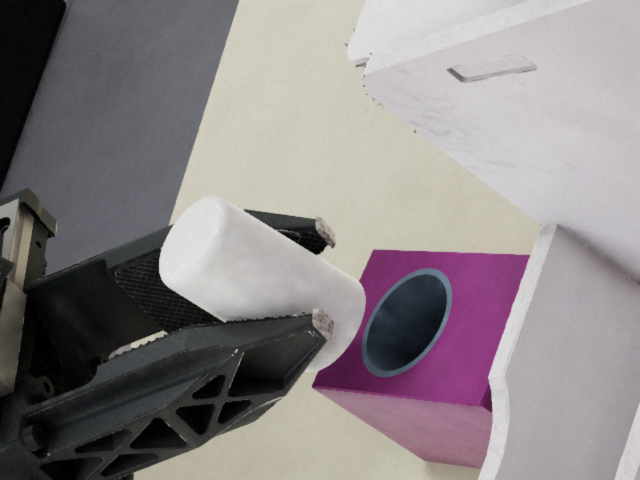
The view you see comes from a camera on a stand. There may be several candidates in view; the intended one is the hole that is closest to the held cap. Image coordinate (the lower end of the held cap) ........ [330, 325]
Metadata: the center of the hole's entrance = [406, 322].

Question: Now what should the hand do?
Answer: Tilt the held cap's back end 2.1° up in the image and 2.4° toward the camera, pivoting on its leading end. Shift the held cap 10 mm up in the image and 1 mm toward the camera. Then slide it straight in.
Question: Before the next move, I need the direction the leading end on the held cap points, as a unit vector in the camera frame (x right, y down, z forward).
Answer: [0.74, 0.47, 0.49]
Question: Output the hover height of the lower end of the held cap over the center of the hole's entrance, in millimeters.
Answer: 16 mm
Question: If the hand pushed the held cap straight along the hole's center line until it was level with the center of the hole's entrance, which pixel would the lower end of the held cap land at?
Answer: [379, 358]
